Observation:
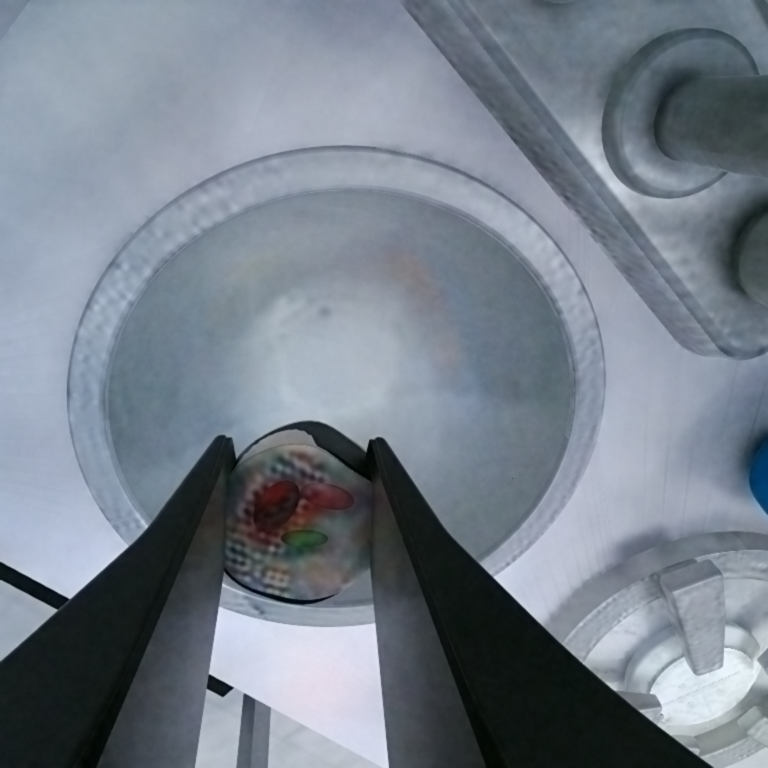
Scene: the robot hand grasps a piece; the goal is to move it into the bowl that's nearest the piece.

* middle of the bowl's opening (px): [350, 431]
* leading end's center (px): [307, 486]
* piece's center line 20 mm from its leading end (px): [308, 535]
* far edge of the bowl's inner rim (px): [361, 606]
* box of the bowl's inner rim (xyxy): [104, 190, 575, 607]
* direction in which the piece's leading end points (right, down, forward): [-0.13, -0.31, 0.94]
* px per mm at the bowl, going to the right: 3.3
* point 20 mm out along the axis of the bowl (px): [355, 467]
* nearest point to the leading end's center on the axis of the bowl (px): [363, 529]
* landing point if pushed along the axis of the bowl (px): [306, 394]
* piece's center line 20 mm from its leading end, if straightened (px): [307, 545]
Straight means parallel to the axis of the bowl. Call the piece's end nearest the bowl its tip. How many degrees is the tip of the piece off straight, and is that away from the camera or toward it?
7°, away from the camera
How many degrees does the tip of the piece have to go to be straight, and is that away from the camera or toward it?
7°, toward the camera
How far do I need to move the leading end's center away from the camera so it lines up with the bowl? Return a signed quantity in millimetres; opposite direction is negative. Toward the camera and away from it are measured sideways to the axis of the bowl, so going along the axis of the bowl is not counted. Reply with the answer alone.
13.5
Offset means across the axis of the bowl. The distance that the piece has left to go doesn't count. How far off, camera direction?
13.5 mm too close to the camera.
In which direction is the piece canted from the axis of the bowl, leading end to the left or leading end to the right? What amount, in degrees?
left, 1 deg
